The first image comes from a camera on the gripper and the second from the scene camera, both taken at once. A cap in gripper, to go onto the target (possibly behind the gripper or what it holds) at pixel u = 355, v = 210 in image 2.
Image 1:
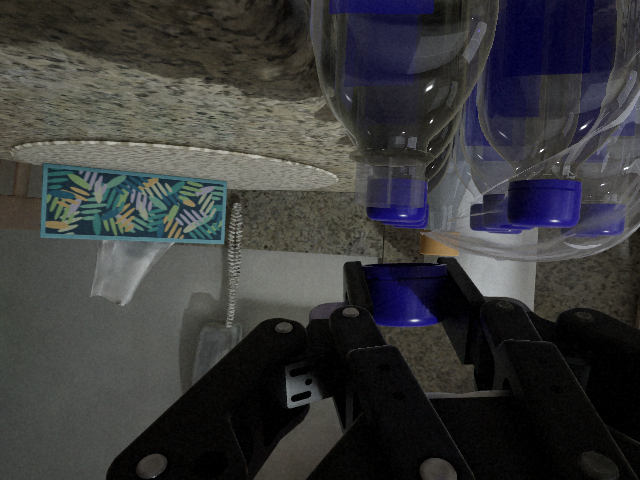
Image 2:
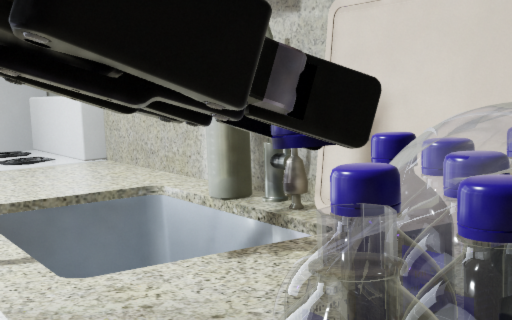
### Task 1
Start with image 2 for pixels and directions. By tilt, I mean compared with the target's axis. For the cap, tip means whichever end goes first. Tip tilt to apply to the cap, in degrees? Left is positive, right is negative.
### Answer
+3°

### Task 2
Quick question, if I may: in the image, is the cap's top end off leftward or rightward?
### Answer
It is off 3° leftward.

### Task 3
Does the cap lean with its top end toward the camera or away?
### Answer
away

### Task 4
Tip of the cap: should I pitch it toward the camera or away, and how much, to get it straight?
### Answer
Away, 3°

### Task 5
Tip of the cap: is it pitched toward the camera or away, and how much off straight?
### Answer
Toward, 3°

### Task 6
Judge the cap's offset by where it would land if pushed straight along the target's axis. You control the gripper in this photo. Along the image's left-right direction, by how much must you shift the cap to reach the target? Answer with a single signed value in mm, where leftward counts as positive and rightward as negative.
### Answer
-10 mm
